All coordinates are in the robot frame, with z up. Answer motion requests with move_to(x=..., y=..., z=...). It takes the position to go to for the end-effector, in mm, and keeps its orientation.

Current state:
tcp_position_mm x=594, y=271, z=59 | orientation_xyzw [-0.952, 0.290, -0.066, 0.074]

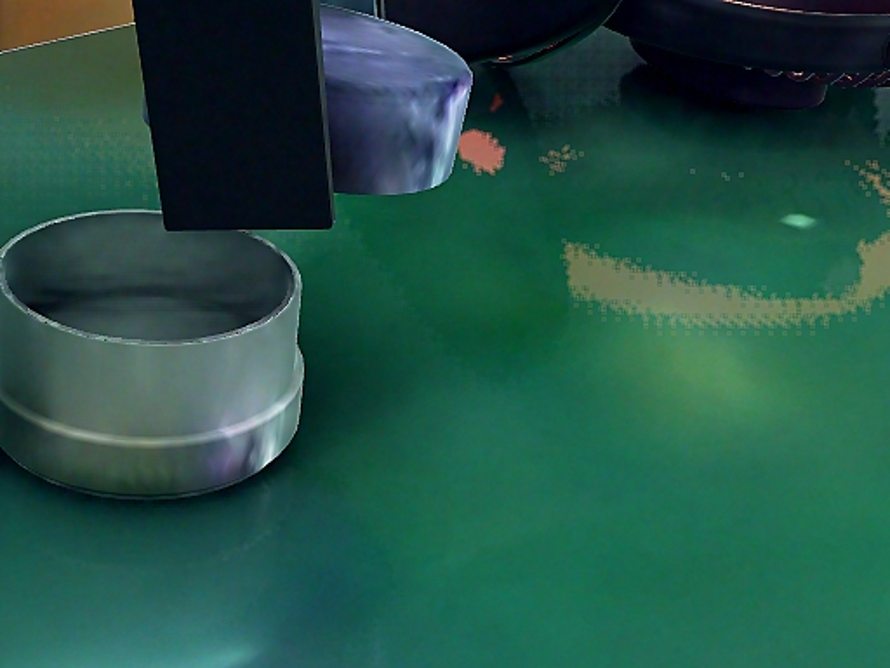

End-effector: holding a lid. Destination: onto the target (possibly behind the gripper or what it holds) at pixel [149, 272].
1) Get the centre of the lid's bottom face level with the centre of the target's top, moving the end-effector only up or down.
move_to(x=594, y=271, z=37)
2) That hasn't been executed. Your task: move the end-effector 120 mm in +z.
move_to(x=594, y=271, z=179)
